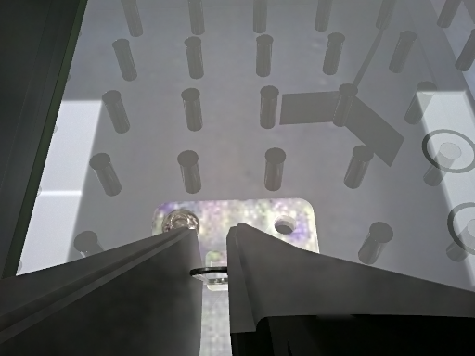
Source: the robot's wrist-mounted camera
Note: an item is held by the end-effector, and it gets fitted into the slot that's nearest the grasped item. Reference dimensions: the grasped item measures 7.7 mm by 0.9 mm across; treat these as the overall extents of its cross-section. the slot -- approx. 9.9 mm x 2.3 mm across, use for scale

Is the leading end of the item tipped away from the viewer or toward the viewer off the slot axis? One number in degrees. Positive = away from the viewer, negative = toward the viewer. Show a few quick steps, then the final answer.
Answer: Leading end at (223, 282)
30 mm back along its center line: (210, 272)
If it were straight, that would be at (216, 212)
The difference has a component of 55.1 px toward the viewer
At about 6.16 px/mm, that's 55.1 / 6.16 = 8.9 mm
Its back end leans asin(8.9 / 30) = 17° that way, so its leading end points away from the viewer
Answer: 17
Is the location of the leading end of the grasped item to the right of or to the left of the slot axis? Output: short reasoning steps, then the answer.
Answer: Leading end at (223, 282), slot at (234, 264)
Gap along the axis ≈ 0.7 mm
Pushed straight in, it lands at (223, 283)
Its miss has a component of 11.6 px to the left
Scale that way ≈ 4.7 px/mm
Offset = 11.6 / 4.7 = 2.5 mm
Answer: Left
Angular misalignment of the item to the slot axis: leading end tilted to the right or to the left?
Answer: Right
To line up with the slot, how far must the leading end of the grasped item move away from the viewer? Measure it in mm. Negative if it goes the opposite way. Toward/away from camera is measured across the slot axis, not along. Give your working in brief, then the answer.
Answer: Leading end at (223, 282), slot at (234, 264)
Gap along the axis ≈ 0.7 mm
Pushed straight in, it lands at (223, 283)
Its miss has a component of 17.8 px toward the viewer
Scale that way ≈ 4.48 px/mm
Offset = 17.8 / 4.48 = 4.0 mm
Answer: 4.0
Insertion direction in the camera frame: [0.01, 0.55, 0.83]
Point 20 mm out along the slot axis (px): (231, 221)
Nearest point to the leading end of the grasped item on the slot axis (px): (233, 263)
